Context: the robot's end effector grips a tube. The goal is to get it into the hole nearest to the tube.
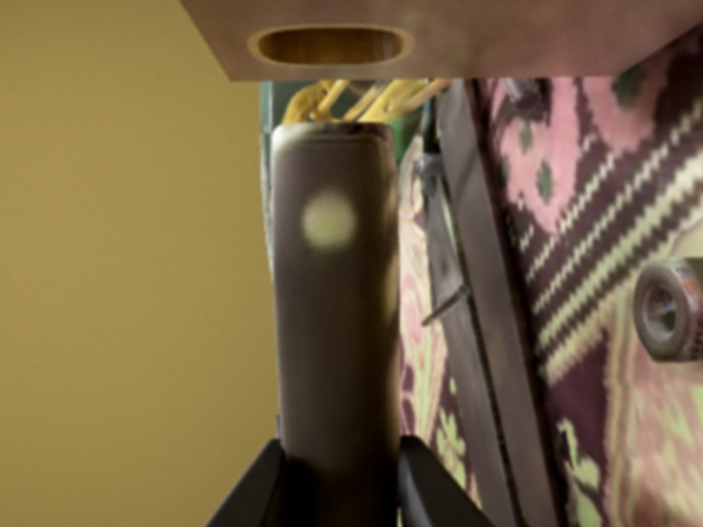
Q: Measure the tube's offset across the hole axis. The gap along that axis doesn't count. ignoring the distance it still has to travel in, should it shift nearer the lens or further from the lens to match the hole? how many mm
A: nearer the lens, 8.1 mm
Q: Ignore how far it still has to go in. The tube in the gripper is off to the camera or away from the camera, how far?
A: Away from the camera, 8.1 mm.
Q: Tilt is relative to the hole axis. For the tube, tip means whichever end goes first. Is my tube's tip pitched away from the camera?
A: No.
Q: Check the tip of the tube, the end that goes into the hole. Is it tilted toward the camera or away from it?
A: Toward the camera
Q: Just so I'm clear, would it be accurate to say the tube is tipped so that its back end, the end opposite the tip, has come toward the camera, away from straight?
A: No
